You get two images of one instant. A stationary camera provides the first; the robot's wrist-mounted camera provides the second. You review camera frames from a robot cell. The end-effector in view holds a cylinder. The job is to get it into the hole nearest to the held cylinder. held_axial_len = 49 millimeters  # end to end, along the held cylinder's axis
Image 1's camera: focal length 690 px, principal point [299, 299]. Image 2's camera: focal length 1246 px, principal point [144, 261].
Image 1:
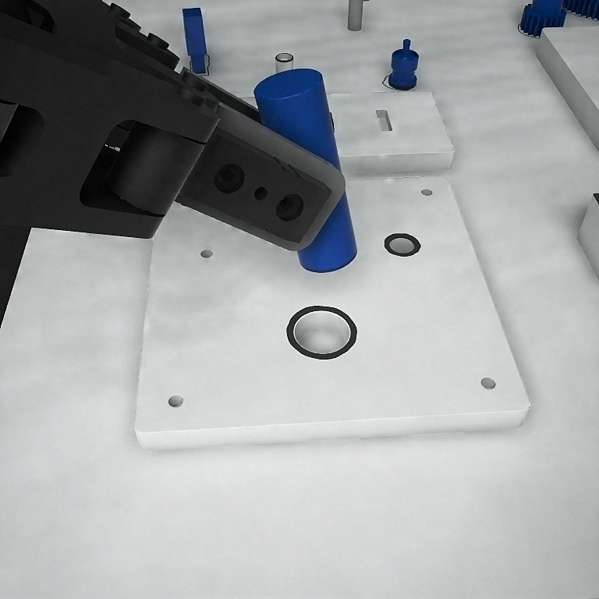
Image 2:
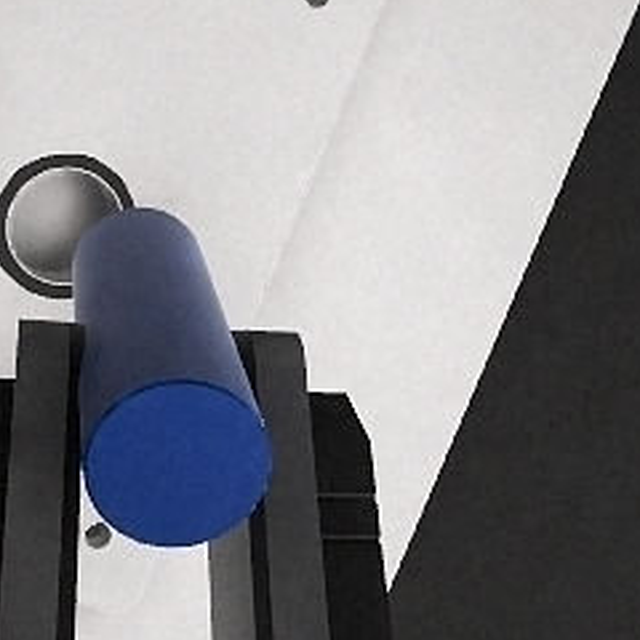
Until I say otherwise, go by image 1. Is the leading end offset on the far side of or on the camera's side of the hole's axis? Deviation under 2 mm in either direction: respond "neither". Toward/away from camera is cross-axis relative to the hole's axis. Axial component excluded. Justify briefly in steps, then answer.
Image 1: leading end at [328, 255], hole at [321, 331]
Image 2: leading end at [137, 269], hole at [65, 226]
Let g be the gap along the axis, d the offset away from image 1's camera, and s the offset to the right in image 1
s ≈ 1.0 mm
In image 1 it looks 20.5 mm out along the axis: 0.66 g + 0.75 d = 20.5
In image 2 it looks 10.0 mm out along the axis: 0.27 g - 0.95 d - 0.16 s = 10.0
Solving: g = 32.7 mm, d = -1.4 mm
Answer: neither
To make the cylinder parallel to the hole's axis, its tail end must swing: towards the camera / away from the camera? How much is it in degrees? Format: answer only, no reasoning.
6° towards
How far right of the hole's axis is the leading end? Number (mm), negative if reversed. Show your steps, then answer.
Leading end at [328, 255], hole at [321, 331]
Gap along the axis ≈ 32.6 mm
Pushed straight in, it lands at [325, 335]
Its miss has a component of 3.4 px right
Scale that way ≈ 3.29 px/mm
Offset = 3.4 / 3.29 = 1.0 mm
Answer: 1.0
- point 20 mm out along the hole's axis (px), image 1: [323, 284]
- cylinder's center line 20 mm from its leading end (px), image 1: [313, 192]
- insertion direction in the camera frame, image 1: [0.00, 0.70, 0.72]
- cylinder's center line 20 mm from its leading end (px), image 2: [150, 333]
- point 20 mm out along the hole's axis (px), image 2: [98, 252]
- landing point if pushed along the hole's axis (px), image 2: [78, 225]
